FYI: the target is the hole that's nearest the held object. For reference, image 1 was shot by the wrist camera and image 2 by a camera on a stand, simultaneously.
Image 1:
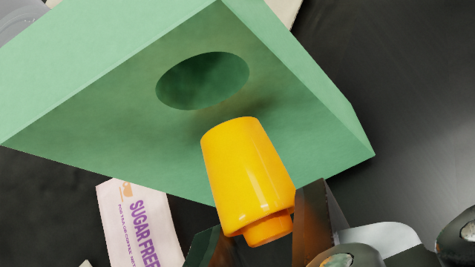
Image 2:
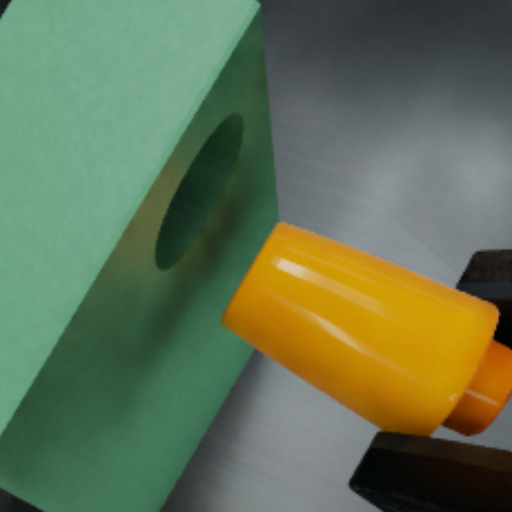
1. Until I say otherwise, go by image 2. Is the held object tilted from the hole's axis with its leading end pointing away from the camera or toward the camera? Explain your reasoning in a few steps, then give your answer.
If it were straight, the held object would be seen about 81° from end-on
It's seen about 89° from end-on
Its rear end leans 89 - 81 = 8° away from the camera, so its leading end points toward the camera
So: toward
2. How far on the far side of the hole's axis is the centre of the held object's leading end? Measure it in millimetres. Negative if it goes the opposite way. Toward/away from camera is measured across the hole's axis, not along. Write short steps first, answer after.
Image 2: leading end at (248, 271), hole at (200, 193)
Image 1: leading end at (229, 130), hole at (203, 83)
Let g be the gap along the axis, d the offset away from image 2's camera, and s the offset downward in image 2
s ≈ 6.3 mm
In image 2 it looks 8.8 mm out along the axis: 0.98 g + 0.22 d = 8.8
In image 1 it looks 2.2 mm across the axis (right is positive): 0.61 d - 0.79 s = 2.2
Solving: g = 6.3 mm, d = 11.8 mm
So: 11.8
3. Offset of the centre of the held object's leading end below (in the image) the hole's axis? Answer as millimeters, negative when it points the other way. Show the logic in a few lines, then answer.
Leading end at (248, 271), hole at (200, 193)
Gap along the axis ≈ 6.5 mm
Pushed straight in, it lands at (196, 247)
Its miss has a component of 51.0 px down in the image
Scale that way ≈ 8.07 px/mm
Offset = 51.0 / 8.07 = 6.3 mm
So: 6.3
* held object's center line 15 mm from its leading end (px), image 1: (251, 187)
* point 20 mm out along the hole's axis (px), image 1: (229, 161)
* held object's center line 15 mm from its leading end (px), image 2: (376, 337)
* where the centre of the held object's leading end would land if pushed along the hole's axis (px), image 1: (221, 108)
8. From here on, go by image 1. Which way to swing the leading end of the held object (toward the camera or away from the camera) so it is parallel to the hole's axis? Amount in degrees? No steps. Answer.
8° away
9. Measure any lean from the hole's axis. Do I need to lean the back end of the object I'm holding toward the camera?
Yes.
